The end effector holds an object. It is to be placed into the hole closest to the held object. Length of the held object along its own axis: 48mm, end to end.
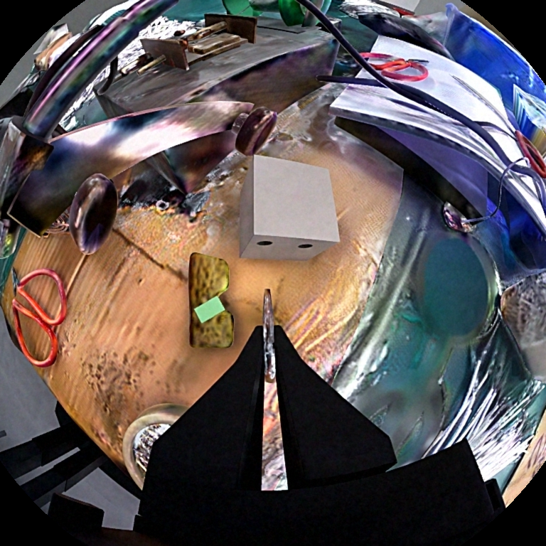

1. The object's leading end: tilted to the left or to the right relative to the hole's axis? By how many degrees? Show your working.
Leading end at x=267, y=288
30 mm back along its center line: x=269, y=349
If it were straight, that would be at x=269, y=353
The difference has a component of 0.3 px to the left
At about 2.11 px/mm, that's 0.3 / 2.11 = 0.1 mm
Its rear end leans asin(0.1 / 30) = 0° that way
Answer: 0°
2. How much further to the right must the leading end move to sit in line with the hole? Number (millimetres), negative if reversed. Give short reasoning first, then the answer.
Leading end at x=267, y=288, hole at x=264, y=243
Gap along the axis ≈ 23.3 mm
Pushed straight in, it lands at x=265, y=241
Its miss has a component of 1.0 px to the right
Scale that way ≈ 2.02 px/mm
Offset = 1.0 / 2.02 = 0.5 mm
Answer: -0.5
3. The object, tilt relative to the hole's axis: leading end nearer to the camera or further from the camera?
nearer
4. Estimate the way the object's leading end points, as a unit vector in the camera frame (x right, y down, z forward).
[-0.03, -1.00, -0.04]
